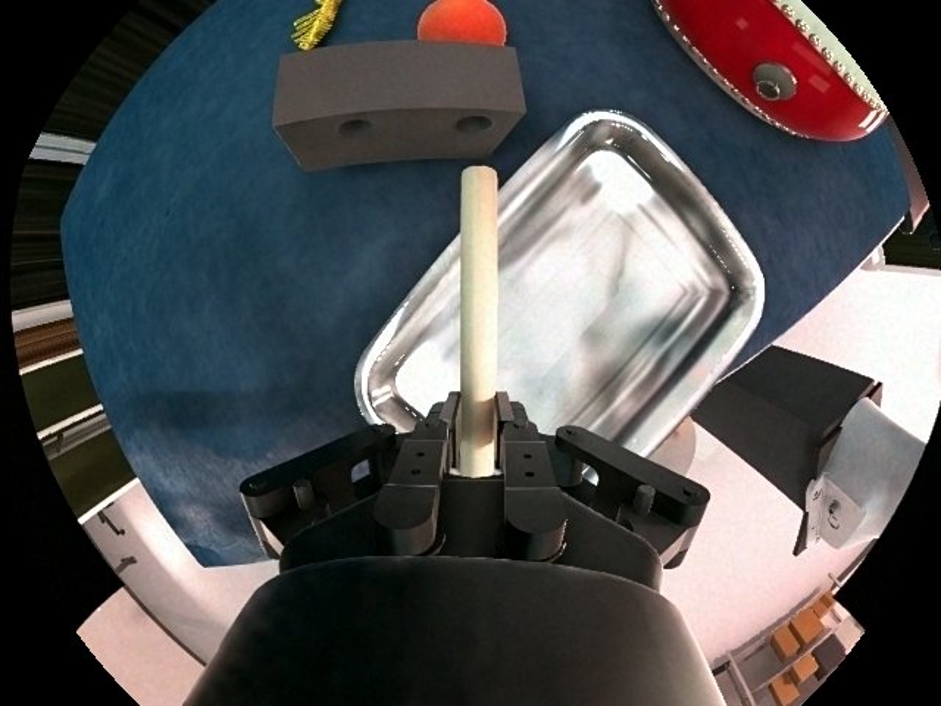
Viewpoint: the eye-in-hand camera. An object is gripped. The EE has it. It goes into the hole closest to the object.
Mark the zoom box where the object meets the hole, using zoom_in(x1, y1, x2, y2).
zoom_in(360, 50, 590, 280)
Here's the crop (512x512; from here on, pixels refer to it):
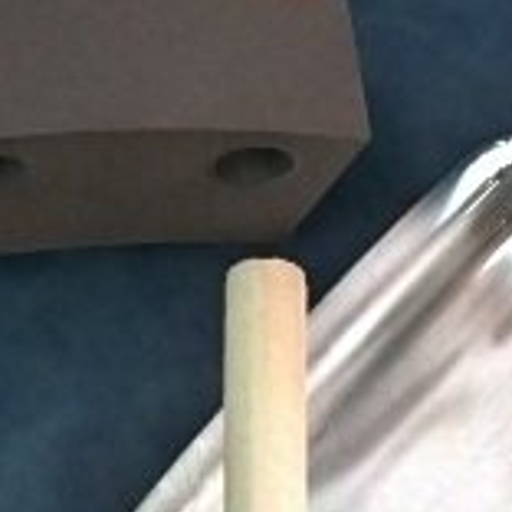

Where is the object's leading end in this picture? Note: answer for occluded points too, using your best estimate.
(265, 266)

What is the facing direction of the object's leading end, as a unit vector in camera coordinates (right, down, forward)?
[0.01, -0.99, -0.16]

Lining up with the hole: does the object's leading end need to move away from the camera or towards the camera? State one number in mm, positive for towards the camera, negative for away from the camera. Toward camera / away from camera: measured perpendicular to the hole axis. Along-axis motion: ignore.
1.9

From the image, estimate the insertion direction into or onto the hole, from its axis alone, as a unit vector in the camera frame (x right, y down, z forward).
[-0.09, -0.97, -0.21]

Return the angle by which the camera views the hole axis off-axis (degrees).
62.9°

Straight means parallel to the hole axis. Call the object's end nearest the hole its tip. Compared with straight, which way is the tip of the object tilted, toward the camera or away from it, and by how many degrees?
Away from the camera, 3.2°

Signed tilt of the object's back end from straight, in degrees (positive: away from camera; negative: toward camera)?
-3.2°

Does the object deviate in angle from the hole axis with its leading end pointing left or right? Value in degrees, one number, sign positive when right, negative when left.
5.0

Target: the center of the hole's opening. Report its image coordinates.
(254, 165)

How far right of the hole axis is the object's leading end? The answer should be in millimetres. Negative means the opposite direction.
0.2

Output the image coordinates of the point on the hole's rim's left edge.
(213, 169)
